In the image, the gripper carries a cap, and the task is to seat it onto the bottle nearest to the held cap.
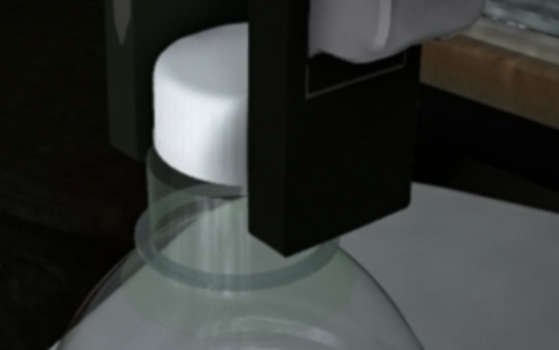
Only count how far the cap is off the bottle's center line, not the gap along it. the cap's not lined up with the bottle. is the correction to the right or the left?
to the left
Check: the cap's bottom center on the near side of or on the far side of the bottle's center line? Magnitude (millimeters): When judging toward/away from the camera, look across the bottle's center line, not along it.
2 mm to the far side
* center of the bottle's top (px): x=236, y=227
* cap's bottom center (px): x=255, y=136
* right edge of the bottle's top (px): x=340, y=226
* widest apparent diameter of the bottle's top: 204 px
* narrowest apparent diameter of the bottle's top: 103 px
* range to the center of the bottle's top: 18.6 cm
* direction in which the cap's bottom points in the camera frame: [0.07, 0.86, 0.50]
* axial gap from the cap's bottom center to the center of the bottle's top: 13 mm
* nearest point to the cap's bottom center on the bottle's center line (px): x=235, y=143
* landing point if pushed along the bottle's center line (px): x=256, y=219
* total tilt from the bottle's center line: 0.8°
